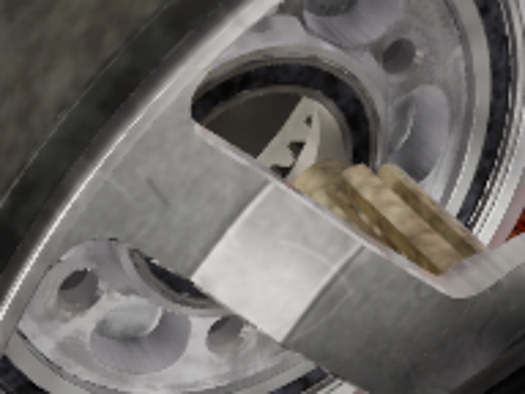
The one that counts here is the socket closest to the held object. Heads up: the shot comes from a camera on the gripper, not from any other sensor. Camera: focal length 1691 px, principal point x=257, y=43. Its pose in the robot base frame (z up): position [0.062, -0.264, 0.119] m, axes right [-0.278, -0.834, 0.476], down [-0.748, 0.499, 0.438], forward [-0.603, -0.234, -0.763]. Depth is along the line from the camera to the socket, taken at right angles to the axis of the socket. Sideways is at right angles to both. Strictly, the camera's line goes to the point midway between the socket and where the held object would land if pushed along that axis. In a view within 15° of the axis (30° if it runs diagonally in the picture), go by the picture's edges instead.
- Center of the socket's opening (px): x=257, y=185
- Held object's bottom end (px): x=321, y=193
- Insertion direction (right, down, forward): [-0.48, -0.44, 0.76]
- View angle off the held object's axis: 46 deg
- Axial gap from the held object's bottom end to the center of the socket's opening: 2 mm
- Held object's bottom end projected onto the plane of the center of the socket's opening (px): x=307, y=180
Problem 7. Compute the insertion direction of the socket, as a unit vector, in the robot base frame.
[0.00, 0.00, -1.00]
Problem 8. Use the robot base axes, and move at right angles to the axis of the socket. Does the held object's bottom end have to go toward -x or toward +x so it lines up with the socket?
+x
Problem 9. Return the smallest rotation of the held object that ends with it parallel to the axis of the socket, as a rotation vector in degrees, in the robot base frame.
[0, 1, 0]
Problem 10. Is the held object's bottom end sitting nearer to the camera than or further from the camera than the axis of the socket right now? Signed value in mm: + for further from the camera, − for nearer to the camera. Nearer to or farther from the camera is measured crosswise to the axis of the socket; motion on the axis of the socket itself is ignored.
3
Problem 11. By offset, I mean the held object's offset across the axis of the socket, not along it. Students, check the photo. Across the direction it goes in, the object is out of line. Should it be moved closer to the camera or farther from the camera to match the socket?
Closer
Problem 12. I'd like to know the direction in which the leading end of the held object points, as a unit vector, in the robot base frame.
[0.01, 0.01, -1.00]
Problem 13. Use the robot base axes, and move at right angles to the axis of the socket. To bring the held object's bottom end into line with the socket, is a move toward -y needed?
No
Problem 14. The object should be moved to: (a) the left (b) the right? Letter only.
a
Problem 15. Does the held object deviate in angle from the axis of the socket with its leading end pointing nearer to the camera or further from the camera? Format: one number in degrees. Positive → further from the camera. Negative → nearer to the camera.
-1
